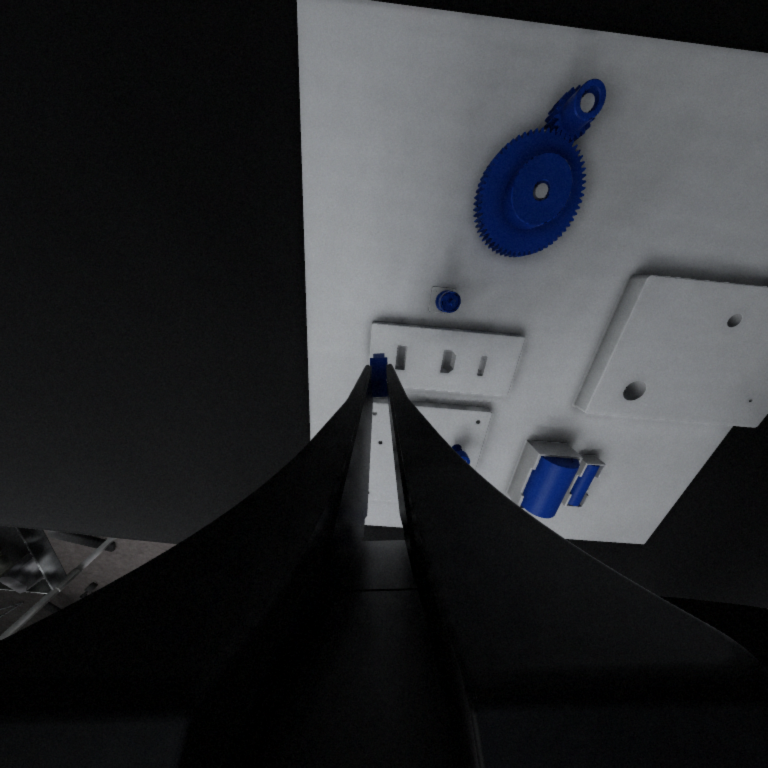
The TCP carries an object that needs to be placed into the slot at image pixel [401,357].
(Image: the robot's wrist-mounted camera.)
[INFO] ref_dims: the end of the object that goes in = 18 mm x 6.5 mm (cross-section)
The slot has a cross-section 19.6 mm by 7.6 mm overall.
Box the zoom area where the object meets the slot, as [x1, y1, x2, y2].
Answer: [330, 320, 430, 420]
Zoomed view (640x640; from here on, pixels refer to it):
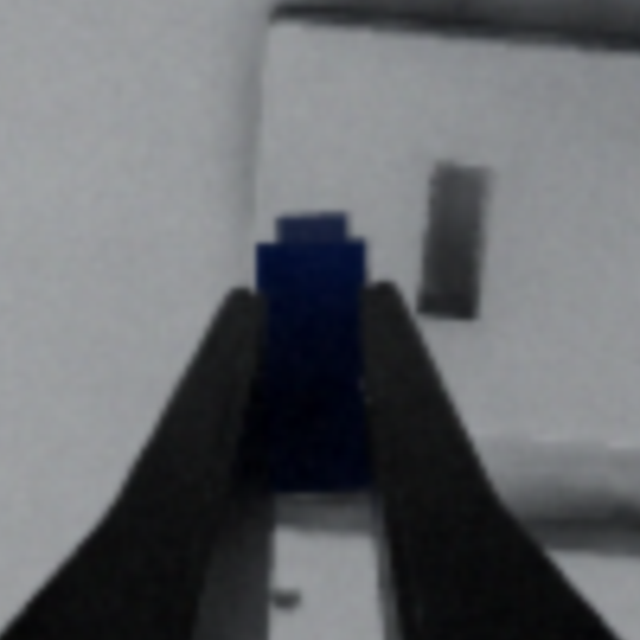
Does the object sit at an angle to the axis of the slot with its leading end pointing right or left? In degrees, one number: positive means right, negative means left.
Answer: -1.2
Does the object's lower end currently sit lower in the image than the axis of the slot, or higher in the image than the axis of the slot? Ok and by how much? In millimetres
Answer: higher, 6.1 mm
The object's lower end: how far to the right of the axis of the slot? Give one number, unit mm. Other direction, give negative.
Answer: -15.7
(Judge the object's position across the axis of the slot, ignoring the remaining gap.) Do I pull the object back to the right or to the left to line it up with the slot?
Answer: right
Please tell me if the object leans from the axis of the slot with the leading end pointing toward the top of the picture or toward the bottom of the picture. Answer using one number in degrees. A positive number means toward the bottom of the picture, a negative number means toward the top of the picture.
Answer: -6.9
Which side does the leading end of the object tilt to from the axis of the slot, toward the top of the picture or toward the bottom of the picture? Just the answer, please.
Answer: up
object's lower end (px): [318, 303]
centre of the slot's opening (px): [456, 242]
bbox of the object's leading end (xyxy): [277, 211, 357, 388]
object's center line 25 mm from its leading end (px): [318, 435]
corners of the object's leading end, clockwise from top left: [277, 215], [348, 211], [357, 385], [290, 388]
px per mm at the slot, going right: 8.2
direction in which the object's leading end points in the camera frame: [-0.01, -0.48, 0.87]
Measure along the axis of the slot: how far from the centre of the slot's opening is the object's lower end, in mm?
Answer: Hard to tell at this size: about 31 to 51 mm. A closer look would help.
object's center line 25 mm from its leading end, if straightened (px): [311, 401]
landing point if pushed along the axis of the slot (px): [326, 193]
